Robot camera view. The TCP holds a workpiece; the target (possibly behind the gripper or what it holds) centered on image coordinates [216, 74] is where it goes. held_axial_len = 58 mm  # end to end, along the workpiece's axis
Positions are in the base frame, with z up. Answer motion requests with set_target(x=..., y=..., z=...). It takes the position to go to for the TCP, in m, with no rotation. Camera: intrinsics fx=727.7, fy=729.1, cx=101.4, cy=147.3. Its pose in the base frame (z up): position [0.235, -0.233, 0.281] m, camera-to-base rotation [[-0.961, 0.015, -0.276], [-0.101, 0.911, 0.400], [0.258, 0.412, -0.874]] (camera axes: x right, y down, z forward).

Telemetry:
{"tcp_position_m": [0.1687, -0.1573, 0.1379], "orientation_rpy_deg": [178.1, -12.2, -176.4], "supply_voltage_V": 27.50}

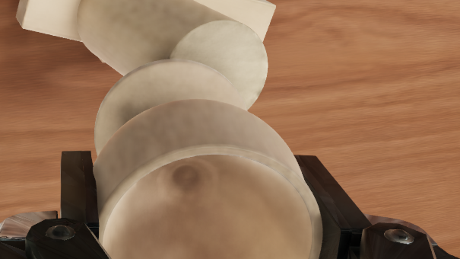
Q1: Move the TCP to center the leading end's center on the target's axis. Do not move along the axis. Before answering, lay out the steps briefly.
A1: Now at [0.1687, -0.1573, 0.1379]
Move by [-0.0147, -0.0130, 0.0000]
x: 0.1687 - 0.0147 = 0.1540
y: -0.1573 - 0.0130 = -0.1703
z: 0.1379 + 0.0000 = 0.1379
Answer: set_target(x=0.1540, y=-0.1703, z=0.1379)
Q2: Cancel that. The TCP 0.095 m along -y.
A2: set_target(x=0.1687, y=-0.2523, z=0.1379)
